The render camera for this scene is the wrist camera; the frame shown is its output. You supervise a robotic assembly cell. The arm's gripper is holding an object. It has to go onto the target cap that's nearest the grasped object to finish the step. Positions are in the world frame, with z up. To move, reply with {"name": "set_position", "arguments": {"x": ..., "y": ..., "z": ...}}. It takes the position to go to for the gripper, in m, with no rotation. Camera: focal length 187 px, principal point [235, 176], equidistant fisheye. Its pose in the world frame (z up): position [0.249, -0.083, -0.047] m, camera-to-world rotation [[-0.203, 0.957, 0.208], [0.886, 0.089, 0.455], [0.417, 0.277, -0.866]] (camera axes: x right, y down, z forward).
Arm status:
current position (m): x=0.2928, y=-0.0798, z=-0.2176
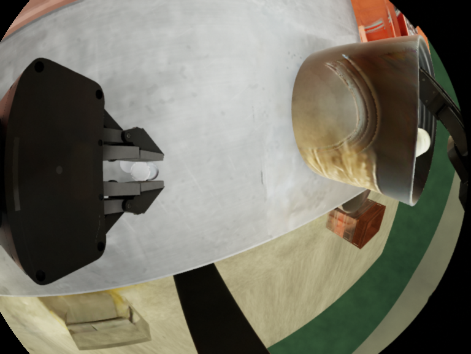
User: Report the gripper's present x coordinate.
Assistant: 0.2928

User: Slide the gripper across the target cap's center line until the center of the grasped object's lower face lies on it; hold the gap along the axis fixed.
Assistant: {"name": "set_position", "arguments": {"x": 0.2971, "y": -0.0706, "z": -0.2176}}
